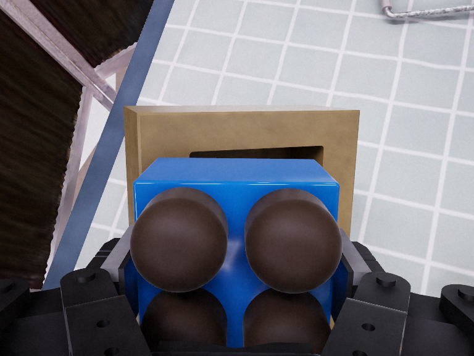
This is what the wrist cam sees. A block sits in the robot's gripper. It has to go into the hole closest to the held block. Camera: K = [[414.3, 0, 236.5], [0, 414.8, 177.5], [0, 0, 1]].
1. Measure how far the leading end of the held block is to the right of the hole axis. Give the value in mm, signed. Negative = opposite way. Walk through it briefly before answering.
Leading end at (235, 233), hole at (259, 218)
Gap along the axis ≈ 13.9 mm
Pushed straight in, it lands at (223, 222)
Its miss has a component of 35.5 px left
Scale that way ≈ 2.13 px/mm
Offset = 35.5 / 2.13 = 16.7 mm
So: -16.7

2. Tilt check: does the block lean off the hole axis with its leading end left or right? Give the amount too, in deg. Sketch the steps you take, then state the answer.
Leading end at (235, 233)
50 mm back along its center line: (235, 297)
If it were straight, that would be at (296, 291)
The difference has a component of 57.3 px left
At about 3.22 px/mm, that's 57.3 / 3.22 = 17.8 mm
Its tail end leans asin(17.8 / 50) = 21° that way, so its leading end points right
So: 21° right
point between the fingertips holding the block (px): (235, 252)
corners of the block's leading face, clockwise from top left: (155, 157), (316, 159), (308, 303), (160, 302)
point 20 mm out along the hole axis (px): (279, 233)
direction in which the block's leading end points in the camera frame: [-0.01, -0.23, 0.97]
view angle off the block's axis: 21°
